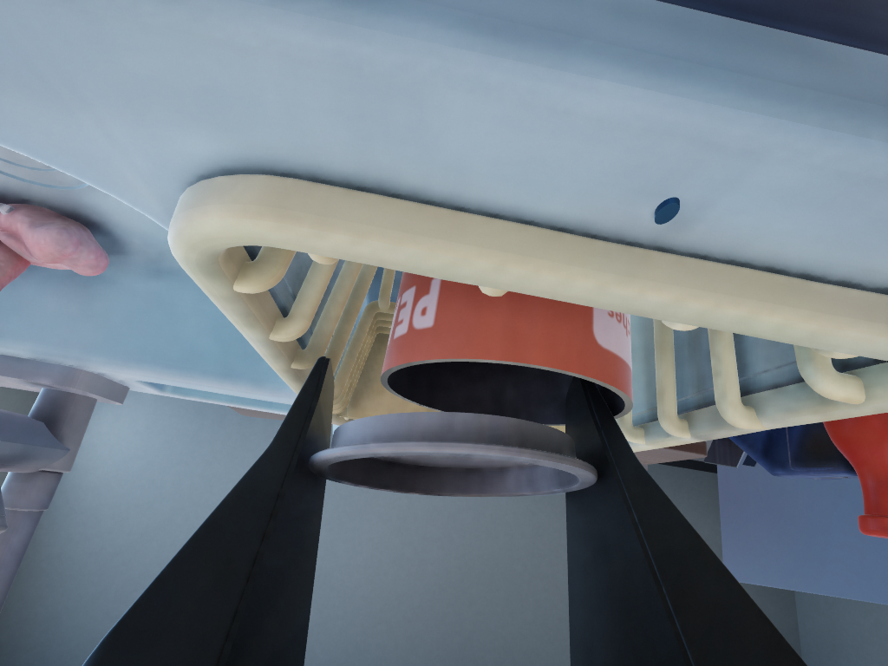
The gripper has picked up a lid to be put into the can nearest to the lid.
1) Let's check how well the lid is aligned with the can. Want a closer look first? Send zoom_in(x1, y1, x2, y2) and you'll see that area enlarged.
zoom_in(180, 156, 690, 666)
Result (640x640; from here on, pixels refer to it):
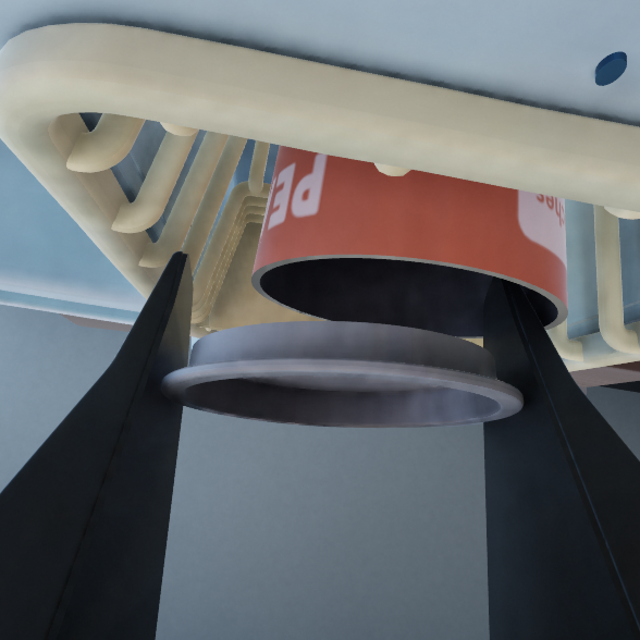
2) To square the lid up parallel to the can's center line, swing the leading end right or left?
Right
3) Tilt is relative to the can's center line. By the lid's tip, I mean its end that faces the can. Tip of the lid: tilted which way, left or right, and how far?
5.8° to the left
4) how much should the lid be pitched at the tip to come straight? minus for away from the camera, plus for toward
+5.2°
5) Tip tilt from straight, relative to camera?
5.2° away from the camera.
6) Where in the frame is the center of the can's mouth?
[403, 303]
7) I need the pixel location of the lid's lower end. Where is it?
[342, 362]
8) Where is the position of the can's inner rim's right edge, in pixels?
[552, 322]
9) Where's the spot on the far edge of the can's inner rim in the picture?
[394, 329]
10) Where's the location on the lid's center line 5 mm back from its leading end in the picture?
[341, 388]
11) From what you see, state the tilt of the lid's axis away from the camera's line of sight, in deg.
77.8°
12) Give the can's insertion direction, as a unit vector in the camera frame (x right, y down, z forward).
[0.14, -0.93, 0.35]
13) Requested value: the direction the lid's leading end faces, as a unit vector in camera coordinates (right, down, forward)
[0.04, -0.90, 0.44]
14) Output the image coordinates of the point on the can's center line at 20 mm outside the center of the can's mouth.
[392, 405]
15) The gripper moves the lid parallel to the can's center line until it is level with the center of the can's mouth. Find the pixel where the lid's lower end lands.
[350, 296]
